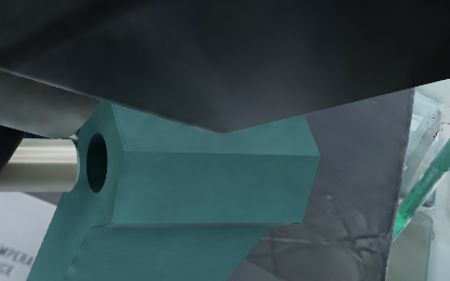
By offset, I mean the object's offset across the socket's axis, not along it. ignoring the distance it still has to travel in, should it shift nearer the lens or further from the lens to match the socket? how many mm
further from the lens, 3.6 mm
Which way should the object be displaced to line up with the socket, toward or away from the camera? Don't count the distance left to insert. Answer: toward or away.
away
